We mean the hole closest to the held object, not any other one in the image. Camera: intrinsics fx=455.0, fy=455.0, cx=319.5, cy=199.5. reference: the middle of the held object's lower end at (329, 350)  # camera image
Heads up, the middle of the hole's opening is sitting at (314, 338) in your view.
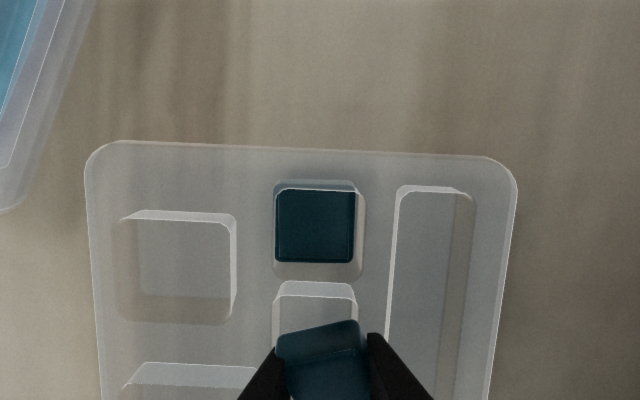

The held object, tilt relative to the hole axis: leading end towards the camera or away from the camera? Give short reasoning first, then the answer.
If it were straight, the held object would be seen about 32° from end-on
It's seen about 50° from end-on
Its tail end leans 50 - 32 = 18° away from the camera, so its leading end points towards the camera
Answer: Towards

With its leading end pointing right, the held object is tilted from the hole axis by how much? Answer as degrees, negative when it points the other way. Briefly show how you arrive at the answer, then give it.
Leading end at (329, 350)
10 mm back along its center line: (328, 386)
If it were straight, that would be at (329, 375)
The difference has a component of 0.2 px left
At about 4.48 px/mm, that's 0.2 / 4.48 = 0.0 mm
Its tail end leans asin(0.0 / 10) = 0° that way
Answer: 0

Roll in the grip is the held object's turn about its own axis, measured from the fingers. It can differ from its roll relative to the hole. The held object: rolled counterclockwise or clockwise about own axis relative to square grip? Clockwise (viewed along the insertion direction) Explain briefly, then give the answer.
Across its leading end, its midline runs from (290, 358) to (369, 342)
Square in the fingers, that would run from (287, 350) to (370, 351)
So it's rolled about 18° counterclockwise
Answer: Counterclockwise

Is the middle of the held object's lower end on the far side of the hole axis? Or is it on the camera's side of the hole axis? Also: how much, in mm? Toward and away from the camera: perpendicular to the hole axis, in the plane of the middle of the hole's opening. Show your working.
Leading end at (329, 350), hole at (314, 338)
Gap along the axis ≈ 6.3 mm
Pushed straight in, it lands at (329, 337)
Its miss has a component of 2.2 px towards the camera
Scale that way ≈ 3.51 px/mm
Offset = 2.2 / 3.51 = 0.6 mm
Answer: Camera's side, 0.6 mm

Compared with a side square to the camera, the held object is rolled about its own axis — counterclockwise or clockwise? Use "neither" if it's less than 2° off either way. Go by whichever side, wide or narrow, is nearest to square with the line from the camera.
Counterclockwise

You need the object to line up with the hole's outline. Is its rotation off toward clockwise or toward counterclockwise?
It's off toward counterclockwise.

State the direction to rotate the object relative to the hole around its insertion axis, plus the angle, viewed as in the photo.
clockwise, 21°

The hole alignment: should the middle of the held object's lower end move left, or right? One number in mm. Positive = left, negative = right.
3.8

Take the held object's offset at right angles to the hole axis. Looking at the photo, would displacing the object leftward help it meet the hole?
Yes
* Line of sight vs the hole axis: 30°
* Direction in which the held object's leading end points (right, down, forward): [0.03, -0.53, 0.85]
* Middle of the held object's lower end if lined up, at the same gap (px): (313, 352)
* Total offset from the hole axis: 3.9 mm
